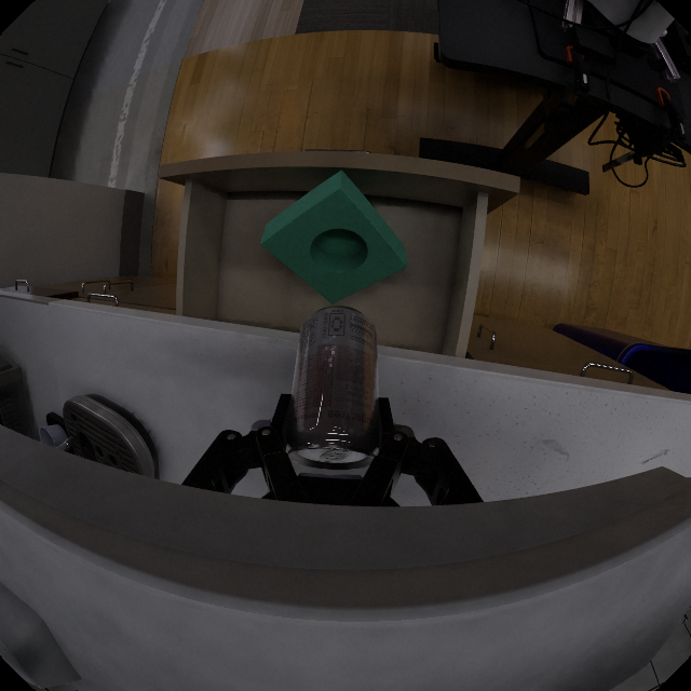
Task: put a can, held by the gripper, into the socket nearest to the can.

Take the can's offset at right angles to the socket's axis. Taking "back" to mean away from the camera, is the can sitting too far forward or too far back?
too far forward
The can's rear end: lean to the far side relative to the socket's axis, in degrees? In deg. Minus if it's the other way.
-1
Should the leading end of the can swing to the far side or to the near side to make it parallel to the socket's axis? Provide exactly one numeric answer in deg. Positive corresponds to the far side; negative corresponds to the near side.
-1
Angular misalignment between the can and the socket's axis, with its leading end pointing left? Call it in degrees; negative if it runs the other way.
-1
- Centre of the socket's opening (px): (338, 252)
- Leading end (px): (339, 325)
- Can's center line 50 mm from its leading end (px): (335, 382)
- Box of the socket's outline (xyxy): [310, 228, 367, 272]
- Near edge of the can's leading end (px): (340, 304)
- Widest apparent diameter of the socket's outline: 58 px
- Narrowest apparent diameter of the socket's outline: 44 px
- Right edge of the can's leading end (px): (369, 326)
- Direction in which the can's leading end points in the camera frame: [0.03, -0.82, 0.57]
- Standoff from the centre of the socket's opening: 106 mm
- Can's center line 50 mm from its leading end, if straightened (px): (336, 383)
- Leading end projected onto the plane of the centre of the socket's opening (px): (342, 240)
